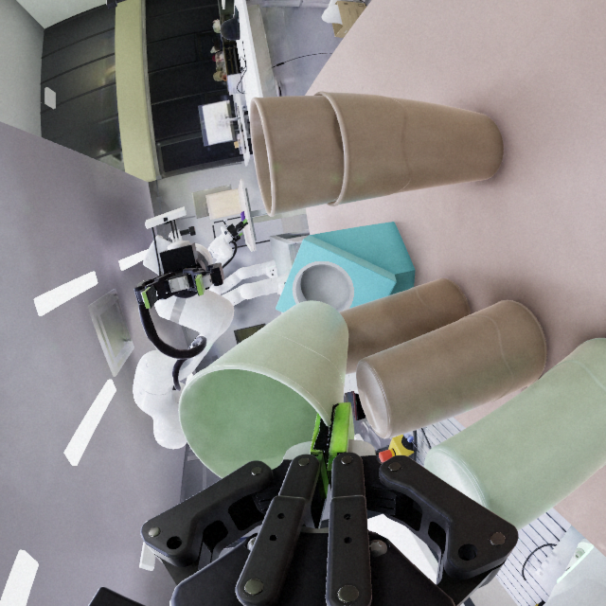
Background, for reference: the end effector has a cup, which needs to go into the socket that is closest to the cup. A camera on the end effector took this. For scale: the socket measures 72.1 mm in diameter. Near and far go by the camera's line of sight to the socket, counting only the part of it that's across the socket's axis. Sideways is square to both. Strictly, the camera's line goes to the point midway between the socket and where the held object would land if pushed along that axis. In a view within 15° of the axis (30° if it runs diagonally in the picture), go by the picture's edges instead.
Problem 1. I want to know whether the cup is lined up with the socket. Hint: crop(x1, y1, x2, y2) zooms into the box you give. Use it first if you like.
crop(180, 210, 510, 540)
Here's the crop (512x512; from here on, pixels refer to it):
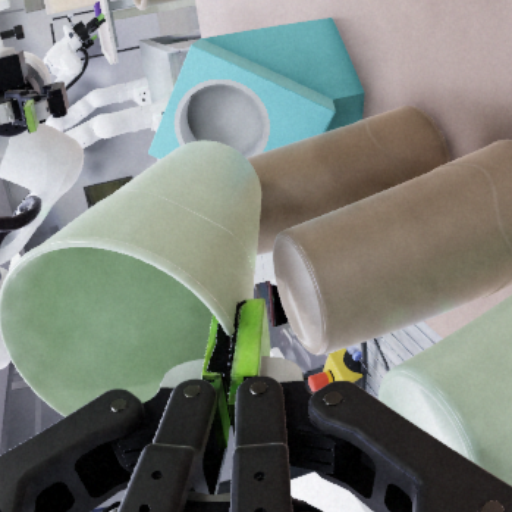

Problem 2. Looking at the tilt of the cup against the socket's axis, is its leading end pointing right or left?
Right

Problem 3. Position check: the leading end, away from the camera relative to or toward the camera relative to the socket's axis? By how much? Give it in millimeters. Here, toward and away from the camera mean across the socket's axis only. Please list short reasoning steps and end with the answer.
Leading end at (207, 191), socket at (221, 126)
Gap along the axis ≈ 116.4 mm
Pushed straight in, it lands at (233, 133)
Its miss has a component of 1.4 px away from the camera
Scale that way ≈ 1.13 px/mm
Offset = 1.4 / 1.13 = 1.2 mm
Final answer: Away, 1.2 mm

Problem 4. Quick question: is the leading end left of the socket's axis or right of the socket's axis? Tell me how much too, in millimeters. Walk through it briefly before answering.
Leading end at (207, 191), socket at (221, 126)
Gap along the axis ≈ 116.4 mm
Pushed straight in, it lands at (233, 133)
Its miss has a component of 13.6 px right
Scale that way ≈ 1.19 px/mm
Offset = 13.6 / 1.19 = 11.4 mm
Final answer: Right, 11.4 mm

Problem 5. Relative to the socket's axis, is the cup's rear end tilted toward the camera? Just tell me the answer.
Yes
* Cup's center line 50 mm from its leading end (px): (188, 225)
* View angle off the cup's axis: 24°
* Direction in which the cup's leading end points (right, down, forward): [0.23, -0.26, 0.94]
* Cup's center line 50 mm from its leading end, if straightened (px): (190, 231)
